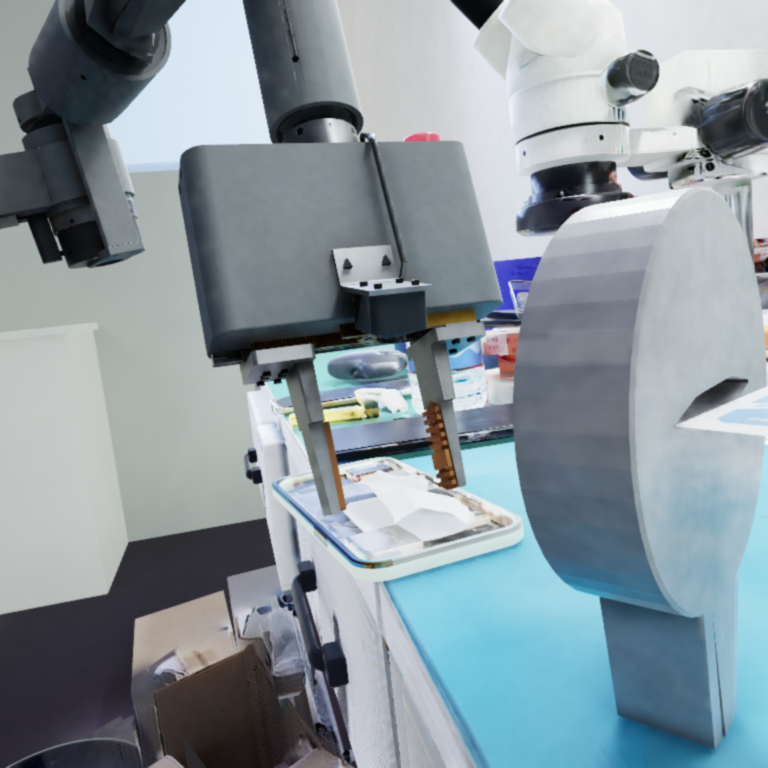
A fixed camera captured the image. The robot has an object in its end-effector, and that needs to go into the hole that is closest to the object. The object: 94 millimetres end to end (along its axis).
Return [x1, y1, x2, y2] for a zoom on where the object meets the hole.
[528, 290, 768, 530]
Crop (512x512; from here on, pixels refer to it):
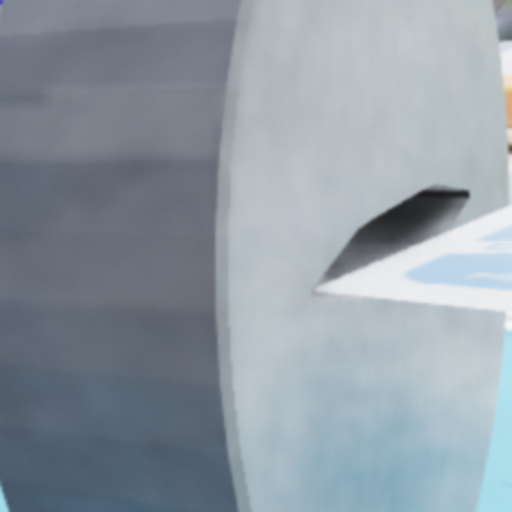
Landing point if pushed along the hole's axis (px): (366, 235)
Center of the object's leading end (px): (437, 237)
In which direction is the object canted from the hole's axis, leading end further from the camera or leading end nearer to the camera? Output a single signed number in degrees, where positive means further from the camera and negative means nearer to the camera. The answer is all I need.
8
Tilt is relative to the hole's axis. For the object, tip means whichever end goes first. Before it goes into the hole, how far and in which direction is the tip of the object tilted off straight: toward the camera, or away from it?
8° away from the camera
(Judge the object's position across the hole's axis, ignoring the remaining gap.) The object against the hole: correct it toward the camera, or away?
away
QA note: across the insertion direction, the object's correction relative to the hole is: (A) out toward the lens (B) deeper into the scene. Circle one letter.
B
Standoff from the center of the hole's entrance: 6.0 mm
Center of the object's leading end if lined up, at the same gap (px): (469, 239)
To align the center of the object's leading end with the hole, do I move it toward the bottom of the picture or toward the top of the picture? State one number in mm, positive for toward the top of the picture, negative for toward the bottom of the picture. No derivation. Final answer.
-0.2
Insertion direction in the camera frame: [-0.74, -0.01, 0.67]
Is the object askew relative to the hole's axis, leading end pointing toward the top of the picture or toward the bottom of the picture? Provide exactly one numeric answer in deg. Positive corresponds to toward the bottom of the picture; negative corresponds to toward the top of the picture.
-3
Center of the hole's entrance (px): (400, 238)
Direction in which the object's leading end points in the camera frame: [-0.64, -0.06, 0.76]
